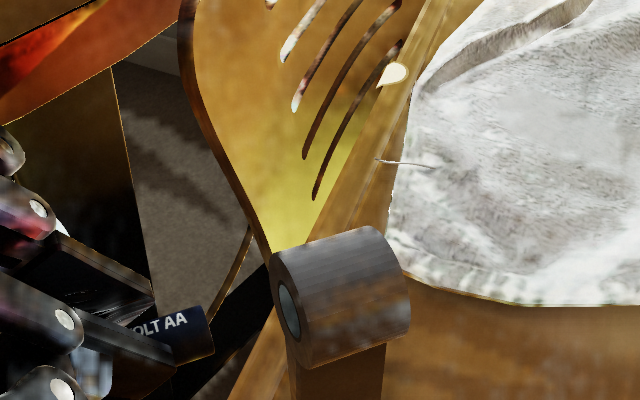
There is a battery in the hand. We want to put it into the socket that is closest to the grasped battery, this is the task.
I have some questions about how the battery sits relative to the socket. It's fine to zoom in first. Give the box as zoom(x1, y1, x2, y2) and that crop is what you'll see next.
zoom(100, 160, 340, 400)
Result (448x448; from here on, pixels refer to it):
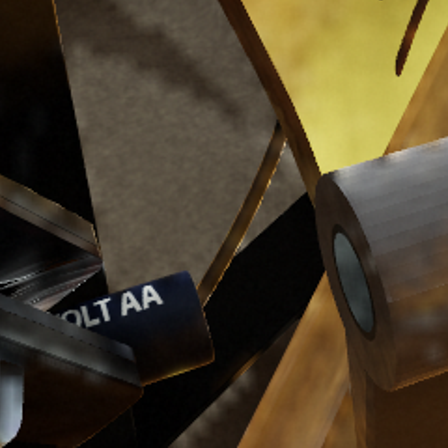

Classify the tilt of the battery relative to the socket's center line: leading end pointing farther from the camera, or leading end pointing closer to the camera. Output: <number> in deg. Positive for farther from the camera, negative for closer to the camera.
-3

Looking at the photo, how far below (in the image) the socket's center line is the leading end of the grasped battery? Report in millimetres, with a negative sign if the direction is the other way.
-2.3

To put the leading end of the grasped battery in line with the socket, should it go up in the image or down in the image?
Down

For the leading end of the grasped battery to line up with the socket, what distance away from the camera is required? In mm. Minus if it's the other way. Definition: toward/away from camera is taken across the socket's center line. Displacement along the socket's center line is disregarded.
-4.9

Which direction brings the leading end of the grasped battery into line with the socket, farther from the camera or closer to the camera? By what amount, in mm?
Closer, 4.9 mm
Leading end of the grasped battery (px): [202, 314]
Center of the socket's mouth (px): [353, 282]
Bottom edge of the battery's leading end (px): [216, 360]
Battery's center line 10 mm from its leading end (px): [136, 336]
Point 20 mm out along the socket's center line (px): [224, 324]
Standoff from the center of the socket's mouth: 22.0 mm
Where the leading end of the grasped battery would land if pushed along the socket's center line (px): [341, 270]
